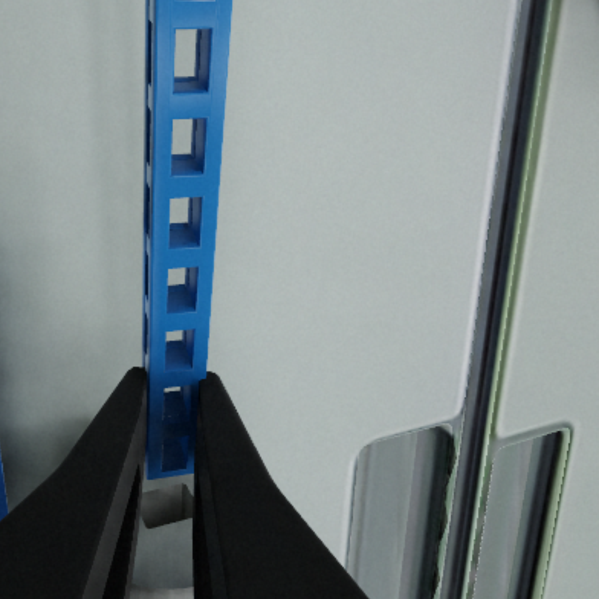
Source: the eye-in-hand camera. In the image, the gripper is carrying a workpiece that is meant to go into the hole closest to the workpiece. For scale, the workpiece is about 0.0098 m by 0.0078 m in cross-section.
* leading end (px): [169, 459]
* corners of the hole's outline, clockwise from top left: [131, 495], [184, 482], [203, 514], [146, 529]

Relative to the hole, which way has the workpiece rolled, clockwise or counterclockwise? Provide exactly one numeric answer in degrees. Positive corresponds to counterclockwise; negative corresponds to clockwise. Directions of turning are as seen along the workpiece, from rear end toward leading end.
-9

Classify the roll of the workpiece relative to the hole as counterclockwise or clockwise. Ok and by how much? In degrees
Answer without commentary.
clockwise, 9°

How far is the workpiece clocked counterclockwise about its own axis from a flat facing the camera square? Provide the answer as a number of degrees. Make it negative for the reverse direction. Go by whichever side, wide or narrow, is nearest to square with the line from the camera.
13
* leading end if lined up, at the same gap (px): [168, 449]

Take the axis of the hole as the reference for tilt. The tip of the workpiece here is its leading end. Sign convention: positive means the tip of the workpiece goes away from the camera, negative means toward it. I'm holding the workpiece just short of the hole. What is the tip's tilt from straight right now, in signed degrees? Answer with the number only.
13

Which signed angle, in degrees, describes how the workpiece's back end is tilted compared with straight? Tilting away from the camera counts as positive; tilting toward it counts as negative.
-13°
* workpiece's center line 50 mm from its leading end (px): [178, 224]
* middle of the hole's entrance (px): [166, 504]
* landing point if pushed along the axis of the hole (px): [168, 516]

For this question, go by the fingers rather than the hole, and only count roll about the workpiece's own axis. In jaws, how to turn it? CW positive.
+14°

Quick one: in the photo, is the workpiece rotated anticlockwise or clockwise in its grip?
It's rotated anticlockwise in its grip.
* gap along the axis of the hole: 12 mm

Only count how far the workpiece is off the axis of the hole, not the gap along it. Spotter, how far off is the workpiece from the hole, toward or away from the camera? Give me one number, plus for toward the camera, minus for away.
+3 mm

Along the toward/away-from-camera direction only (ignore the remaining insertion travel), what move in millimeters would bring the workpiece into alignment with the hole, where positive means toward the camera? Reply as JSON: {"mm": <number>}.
{"mm": -3}
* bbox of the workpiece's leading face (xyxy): [140, 439, 200, 481]
